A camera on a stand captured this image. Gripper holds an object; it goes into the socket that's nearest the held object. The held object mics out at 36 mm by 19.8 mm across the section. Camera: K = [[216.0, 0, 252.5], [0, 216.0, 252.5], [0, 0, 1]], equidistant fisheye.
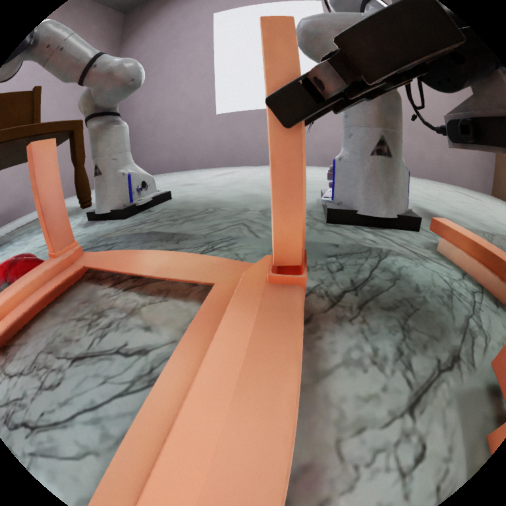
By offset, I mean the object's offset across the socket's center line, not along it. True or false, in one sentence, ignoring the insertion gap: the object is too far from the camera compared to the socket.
True, it is too far from the camera.
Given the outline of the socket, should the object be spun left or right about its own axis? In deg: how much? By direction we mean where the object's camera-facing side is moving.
Left, 8.0°
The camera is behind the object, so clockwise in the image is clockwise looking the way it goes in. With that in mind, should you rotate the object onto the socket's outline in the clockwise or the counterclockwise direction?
Rotate it in the clockwise direction.
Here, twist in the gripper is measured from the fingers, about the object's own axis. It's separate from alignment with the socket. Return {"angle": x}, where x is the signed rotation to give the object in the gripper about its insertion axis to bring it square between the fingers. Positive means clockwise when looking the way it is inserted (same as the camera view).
{"angle": 7.9}
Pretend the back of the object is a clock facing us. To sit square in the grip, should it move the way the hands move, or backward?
It should move the way the hands move, 7.9°.
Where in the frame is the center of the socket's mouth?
[288, 260]
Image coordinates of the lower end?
[286, 253]
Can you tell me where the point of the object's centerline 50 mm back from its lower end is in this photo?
[286, 181]
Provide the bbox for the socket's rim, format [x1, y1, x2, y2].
[270, 248, 304, 275]
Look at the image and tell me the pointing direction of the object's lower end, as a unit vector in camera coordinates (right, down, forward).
[0.06, 0.90, 0.43]
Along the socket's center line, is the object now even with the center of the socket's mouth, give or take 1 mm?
Yes
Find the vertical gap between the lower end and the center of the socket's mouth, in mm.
0 mm
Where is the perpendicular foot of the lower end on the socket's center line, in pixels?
[288, 260]
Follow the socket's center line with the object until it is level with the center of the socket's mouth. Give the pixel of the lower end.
[286, 253]
